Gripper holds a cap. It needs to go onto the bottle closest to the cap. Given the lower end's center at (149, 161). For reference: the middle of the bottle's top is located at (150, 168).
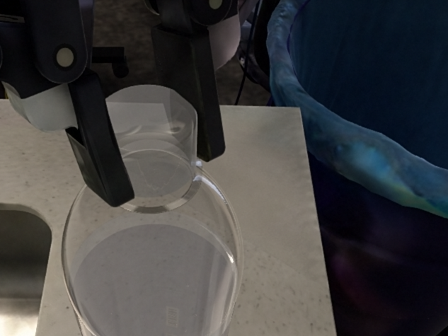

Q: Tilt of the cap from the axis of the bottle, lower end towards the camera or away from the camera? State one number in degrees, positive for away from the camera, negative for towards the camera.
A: -1.1
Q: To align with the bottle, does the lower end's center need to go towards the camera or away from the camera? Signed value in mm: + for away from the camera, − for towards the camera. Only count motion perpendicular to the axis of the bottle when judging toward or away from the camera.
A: -1.9
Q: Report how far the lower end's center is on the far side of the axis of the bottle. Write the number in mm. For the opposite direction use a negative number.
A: +1.9
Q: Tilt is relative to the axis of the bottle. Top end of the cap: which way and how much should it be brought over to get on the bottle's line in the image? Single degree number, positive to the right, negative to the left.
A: 1.7°
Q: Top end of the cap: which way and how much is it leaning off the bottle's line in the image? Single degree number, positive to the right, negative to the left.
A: -1.7°
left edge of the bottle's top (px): (96, 169)
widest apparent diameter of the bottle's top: 106 px
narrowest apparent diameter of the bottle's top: 79 px
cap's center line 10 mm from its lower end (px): (147, 137)
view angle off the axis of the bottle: 43.4°
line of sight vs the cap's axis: 45.3°
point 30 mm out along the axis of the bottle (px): (146, 88)
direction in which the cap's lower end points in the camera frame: [0.00, 0.54, 0.84]
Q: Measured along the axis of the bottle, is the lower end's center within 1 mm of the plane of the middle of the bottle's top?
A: yes
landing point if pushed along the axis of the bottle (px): (149, 163)
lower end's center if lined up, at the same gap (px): (149, 166)
